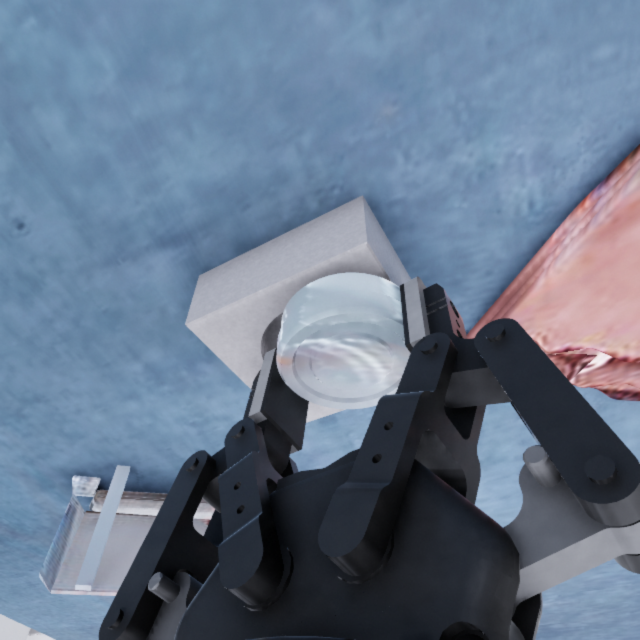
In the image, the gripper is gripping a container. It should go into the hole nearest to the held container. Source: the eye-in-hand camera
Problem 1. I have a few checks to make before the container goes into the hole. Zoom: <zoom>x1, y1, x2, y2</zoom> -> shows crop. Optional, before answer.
<zoom>180, 160, 540, 520</zoom>
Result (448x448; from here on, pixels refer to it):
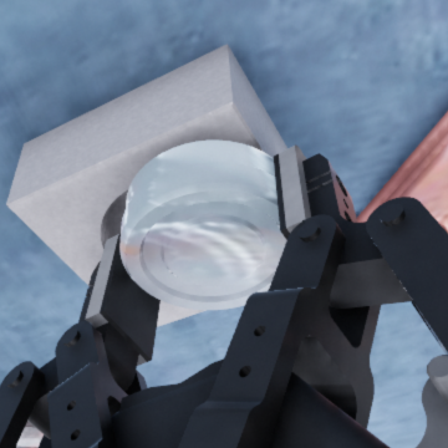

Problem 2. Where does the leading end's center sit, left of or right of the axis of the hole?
right

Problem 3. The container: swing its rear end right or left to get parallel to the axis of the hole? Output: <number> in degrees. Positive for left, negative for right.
1

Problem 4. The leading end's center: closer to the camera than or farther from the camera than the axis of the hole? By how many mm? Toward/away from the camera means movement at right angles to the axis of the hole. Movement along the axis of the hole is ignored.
closer, 17.7 mm

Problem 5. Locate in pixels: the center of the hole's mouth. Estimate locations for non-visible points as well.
[182, 237]

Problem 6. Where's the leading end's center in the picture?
[209, 202]

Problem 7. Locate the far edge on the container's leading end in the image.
[209, 256]

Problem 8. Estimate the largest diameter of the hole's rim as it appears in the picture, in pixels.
165 px

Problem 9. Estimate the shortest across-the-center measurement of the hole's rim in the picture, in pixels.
114 px

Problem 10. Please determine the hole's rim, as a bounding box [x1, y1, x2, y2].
[100, 175, 264, 290]

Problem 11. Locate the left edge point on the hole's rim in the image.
[100, 239]

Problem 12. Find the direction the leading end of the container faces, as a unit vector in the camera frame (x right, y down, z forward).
[-0.02, -0.69, 0.73]

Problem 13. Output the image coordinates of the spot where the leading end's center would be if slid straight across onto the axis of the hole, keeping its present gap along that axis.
[182, 242]

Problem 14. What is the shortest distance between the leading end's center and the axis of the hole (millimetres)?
19.8 mm
